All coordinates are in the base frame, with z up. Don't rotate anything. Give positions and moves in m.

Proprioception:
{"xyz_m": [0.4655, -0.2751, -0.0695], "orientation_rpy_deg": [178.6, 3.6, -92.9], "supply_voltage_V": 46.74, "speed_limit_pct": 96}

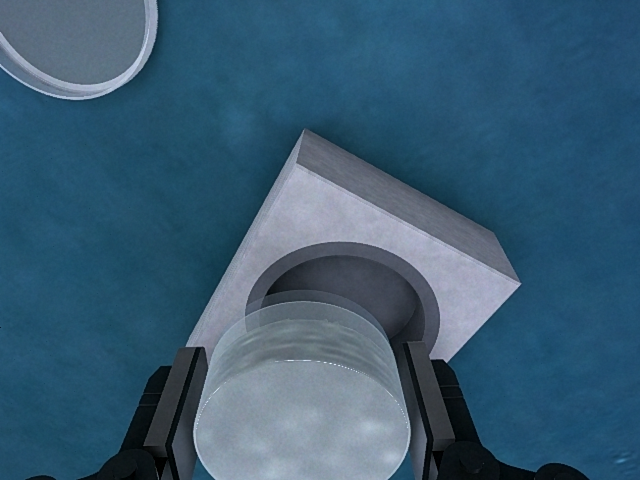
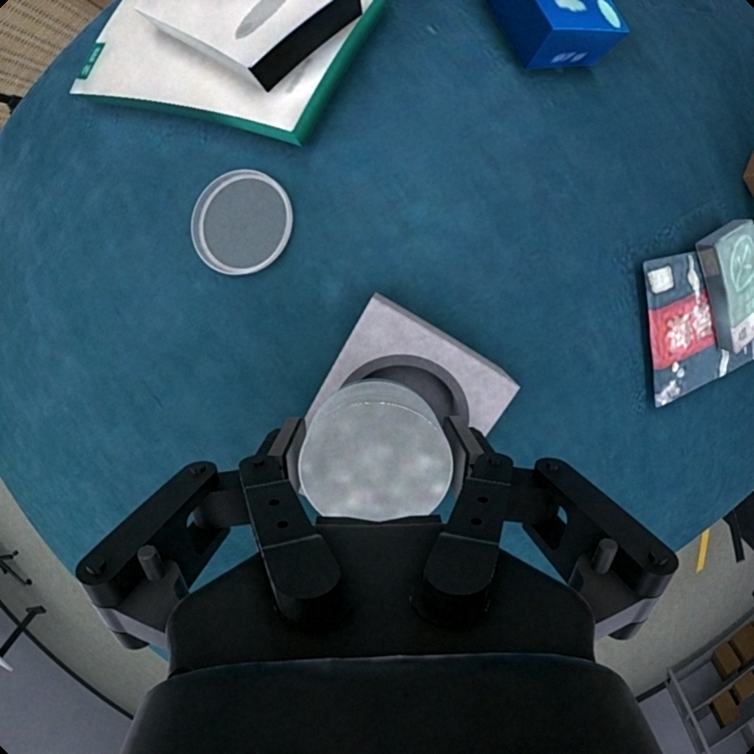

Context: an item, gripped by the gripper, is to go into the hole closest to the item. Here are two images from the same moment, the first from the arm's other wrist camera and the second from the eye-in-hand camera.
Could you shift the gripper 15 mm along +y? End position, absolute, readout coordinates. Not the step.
[0.4655, -0.2601, -0.0695]
